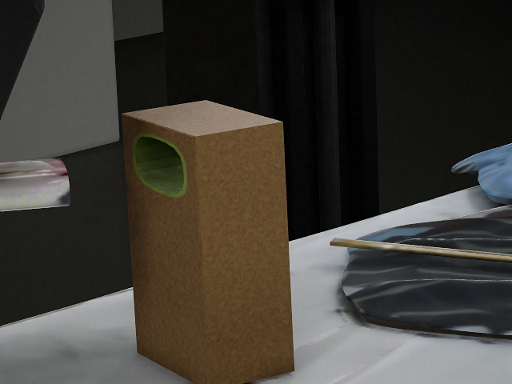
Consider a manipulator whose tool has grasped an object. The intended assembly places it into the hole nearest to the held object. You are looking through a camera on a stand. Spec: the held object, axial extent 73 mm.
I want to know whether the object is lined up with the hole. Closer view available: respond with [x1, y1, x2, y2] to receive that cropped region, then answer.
[0, 40, 260, 300]
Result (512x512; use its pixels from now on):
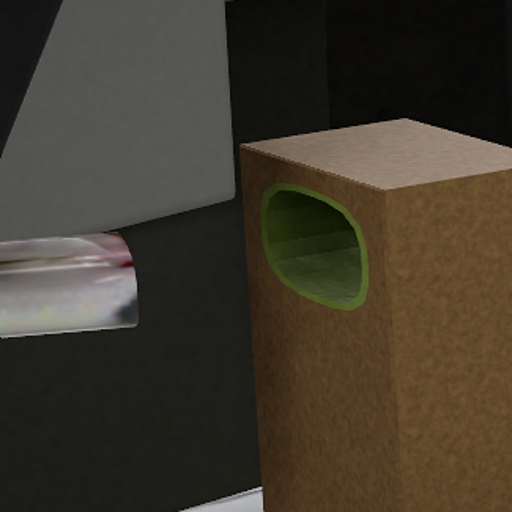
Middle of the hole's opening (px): (313, 245)
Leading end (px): (126, 278)
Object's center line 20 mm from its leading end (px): (9, 288)
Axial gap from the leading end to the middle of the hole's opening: 36 mm
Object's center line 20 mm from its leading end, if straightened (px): (19, 297)
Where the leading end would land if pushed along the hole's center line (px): (314, 246)
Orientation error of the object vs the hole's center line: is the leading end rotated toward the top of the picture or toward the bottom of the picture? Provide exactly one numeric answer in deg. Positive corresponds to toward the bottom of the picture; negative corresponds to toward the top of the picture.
5
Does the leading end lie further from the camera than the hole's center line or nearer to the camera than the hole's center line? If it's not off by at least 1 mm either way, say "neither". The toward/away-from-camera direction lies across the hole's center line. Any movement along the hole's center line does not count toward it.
neither
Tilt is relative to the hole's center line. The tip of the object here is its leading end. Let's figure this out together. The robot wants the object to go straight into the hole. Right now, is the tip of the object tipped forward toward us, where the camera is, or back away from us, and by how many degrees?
Forward toward us, 18 degrees.
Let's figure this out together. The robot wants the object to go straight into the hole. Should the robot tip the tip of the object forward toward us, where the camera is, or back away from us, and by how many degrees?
Back away from us, 18 degrees.
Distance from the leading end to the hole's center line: 0 mm
